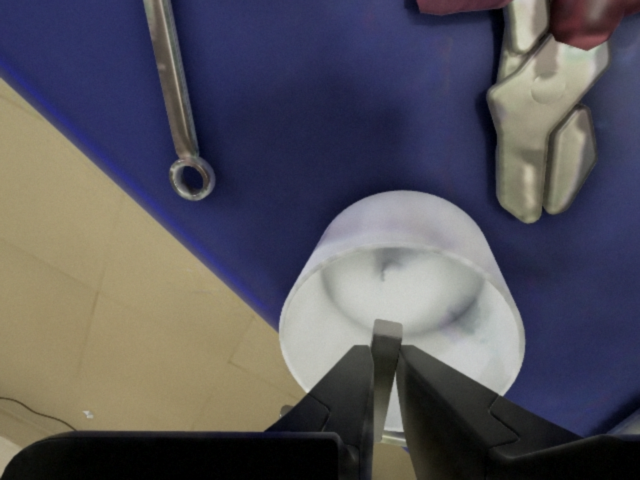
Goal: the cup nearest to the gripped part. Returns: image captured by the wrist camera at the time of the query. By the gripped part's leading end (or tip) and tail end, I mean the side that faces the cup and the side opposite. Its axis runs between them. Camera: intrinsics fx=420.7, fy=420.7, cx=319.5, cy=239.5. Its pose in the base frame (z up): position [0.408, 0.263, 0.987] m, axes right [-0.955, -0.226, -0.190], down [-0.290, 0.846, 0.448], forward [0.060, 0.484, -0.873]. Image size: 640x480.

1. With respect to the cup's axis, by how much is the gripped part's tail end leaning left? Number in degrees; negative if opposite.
-0.3
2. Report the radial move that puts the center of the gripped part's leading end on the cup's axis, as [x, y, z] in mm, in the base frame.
[-3.2, -2.0, 0.0]
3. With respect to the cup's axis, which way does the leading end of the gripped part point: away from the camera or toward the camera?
Away
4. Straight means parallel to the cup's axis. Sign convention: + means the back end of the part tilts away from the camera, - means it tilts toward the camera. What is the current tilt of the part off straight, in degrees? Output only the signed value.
-6.4
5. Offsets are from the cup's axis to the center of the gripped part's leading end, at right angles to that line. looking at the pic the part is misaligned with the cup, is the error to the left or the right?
to the left
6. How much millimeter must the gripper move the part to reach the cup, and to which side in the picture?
4 mm to the right
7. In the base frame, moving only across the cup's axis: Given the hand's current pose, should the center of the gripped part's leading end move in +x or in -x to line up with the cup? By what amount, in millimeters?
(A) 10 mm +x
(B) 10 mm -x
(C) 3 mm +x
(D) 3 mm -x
D
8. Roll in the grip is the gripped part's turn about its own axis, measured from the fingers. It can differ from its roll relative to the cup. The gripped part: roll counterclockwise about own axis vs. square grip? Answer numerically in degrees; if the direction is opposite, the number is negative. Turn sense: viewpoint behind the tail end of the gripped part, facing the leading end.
-7.5
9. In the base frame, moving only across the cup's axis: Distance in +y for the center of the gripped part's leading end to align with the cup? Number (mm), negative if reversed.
-2
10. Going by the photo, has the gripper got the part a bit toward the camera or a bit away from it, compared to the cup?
A bit away from the camera, 1 mm.
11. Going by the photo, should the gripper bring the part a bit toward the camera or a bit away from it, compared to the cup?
A bit toward the camera, 1 mm.
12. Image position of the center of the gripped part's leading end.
(378, 373)
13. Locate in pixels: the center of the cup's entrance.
(394, 348)
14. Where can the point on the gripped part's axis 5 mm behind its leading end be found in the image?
(377, 385)
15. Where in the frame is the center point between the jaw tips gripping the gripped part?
(378, 366)
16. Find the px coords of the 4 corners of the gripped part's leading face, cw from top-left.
(374, 317), (402, 322), (382, 423), (357, 418)
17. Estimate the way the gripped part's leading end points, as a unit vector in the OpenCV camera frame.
[0.19, -0.35, 0.92]
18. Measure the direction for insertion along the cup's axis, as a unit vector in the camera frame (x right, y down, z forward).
[0.19, -0.45, 0.87]
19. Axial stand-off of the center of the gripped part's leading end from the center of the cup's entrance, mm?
9 mm
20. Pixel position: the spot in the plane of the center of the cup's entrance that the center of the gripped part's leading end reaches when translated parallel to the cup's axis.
(381, 350)
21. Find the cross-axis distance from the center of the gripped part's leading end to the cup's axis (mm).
4 mm
